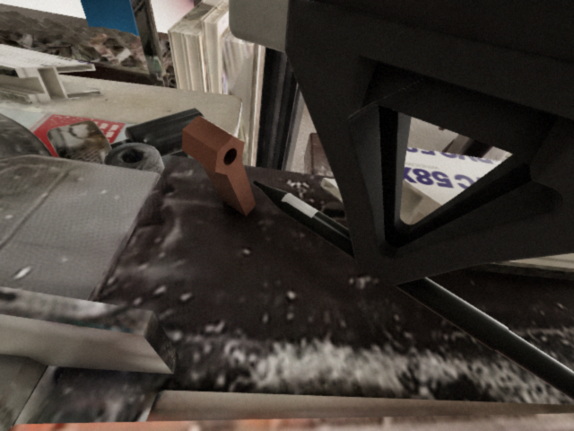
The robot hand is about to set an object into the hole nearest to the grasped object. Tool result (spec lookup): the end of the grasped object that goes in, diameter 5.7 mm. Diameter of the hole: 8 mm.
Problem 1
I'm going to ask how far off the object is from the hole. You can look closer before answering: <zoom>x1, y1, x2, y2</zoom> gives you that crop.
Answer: <zoom>190, 110, 320, 240</zoom>
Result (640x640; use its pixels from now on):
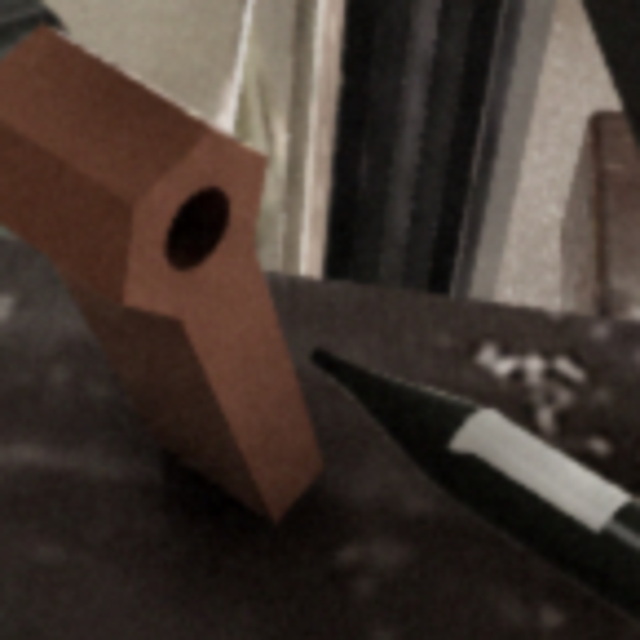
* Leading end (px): [315, 355]
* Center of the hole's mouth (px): [198, 229]
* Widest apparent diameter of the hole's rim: 92 px
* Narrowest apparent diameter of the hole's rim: 52 px
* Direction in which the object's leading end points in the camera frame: [-0.78, -0.51, 0.36]
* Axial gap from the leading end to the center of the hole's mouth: 11.7 mm
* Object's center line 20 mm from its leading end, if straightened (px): [490, 469]
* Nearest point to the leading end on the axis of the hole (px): [299, 294]
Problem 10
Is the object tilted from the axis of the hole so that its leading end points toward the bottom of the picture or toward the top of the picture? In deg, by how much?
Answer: 0°
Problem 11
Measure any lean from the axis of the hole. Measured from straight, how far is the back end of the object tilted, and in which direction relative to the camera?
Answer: 4°, toward the camera
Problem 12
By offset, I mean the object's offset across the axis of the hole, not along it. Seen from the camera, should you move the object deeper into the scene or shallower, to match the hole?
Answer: Shallower
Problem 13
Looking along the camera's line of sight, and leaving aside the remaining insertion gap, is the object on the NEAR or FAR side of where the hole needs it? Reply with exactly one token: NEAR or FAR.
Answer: FAR
